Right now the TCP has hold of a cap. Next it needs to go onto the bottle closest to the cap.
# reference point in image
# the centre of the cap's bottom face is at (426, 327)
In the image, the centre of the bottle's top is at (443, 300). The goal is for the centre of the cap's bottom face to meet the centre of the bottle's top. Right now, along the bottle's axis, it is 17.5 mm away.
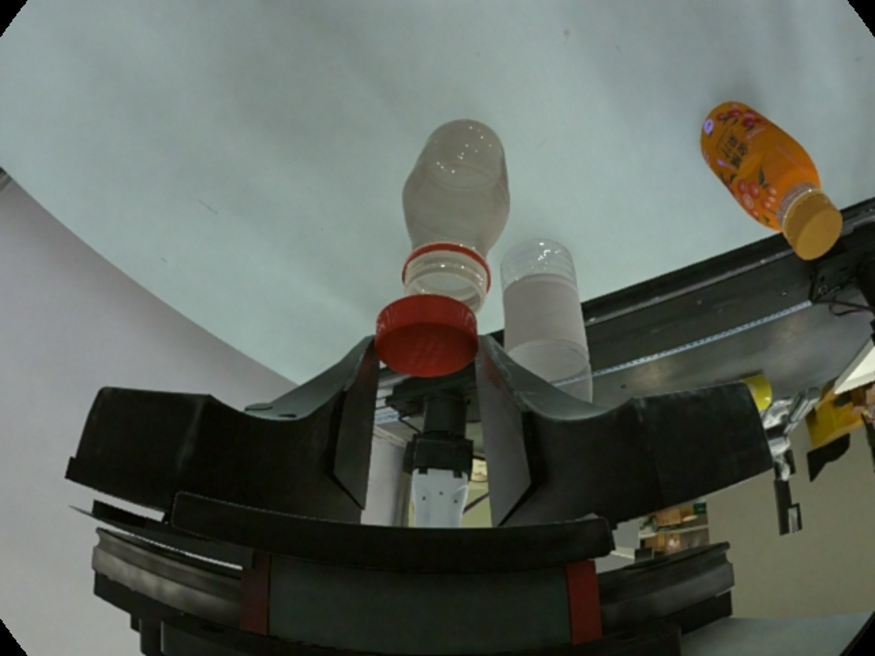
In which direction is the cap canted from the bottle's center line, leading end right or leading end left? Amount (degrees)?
7 deg left
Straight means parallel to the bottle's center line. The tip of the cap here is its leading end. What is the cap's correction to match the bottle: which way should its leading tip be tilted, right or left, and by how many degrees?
Right, 7 degrees
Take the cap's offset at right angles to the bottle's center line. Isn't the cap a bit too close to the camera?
Yes
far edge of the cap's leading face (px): (424, 354)
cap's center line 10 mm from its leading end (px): (426, 348)
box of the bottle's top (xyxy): [404, 272, 483, 324]
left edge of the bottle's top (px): (404, 295)
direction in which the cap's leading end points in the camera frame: [-0.03, -0.81, 0.59]
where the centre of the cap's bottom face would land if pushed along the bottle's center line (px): (431, 294)
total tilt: 7 deg
